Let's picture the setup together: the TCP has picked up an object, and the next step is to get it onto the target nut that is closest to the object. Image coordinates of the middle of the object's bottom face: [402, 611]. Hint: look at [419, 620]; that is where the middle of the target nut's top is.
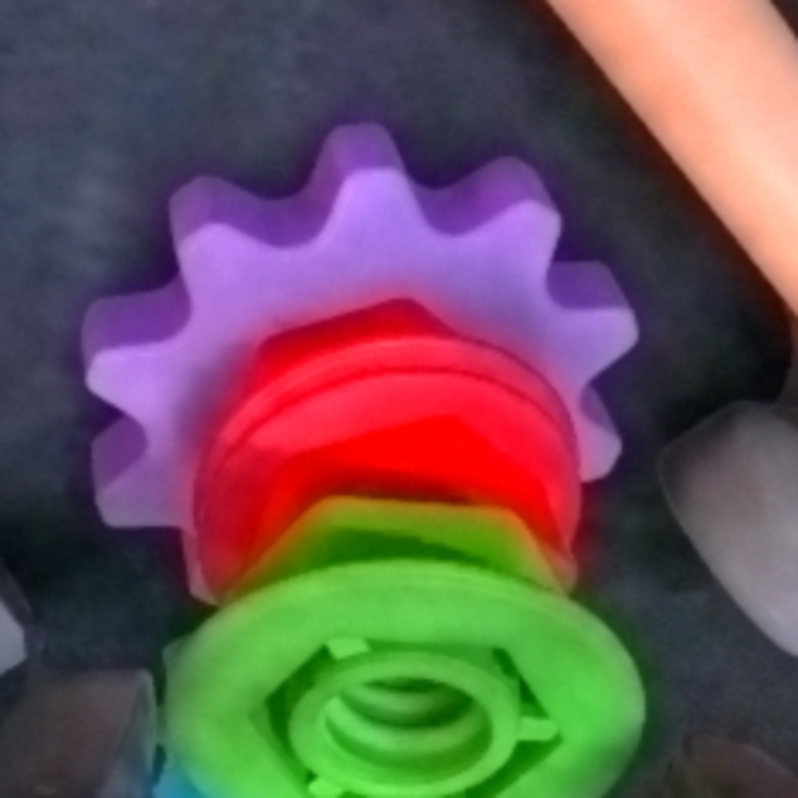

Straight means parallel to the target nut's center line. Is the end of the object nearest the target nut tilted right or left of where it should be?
right
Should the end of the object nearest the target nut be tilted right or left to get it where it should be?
left
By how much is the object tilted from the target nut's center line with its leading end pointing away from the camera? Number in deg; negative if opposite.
0
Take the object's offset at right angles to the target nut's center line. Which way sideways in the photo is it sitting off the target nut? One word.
left
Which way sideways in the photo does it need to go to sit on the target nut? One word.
right
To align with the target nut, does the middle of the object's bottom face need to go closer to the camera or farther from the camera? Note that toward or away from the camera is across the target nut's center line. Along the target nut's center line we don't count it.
farther
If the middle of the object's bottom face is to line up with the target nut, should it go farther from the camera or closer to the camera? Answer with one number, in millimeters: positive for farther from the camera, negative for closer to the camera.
7.4
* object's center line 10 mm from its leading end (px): [403, 710]
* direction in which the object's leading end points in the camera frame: [-0.04, -0.46, 0.88]
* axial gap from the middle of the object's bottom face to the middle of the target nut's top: 5.6 mm
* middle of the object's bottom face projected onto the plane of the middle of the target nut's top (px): [388, 563]
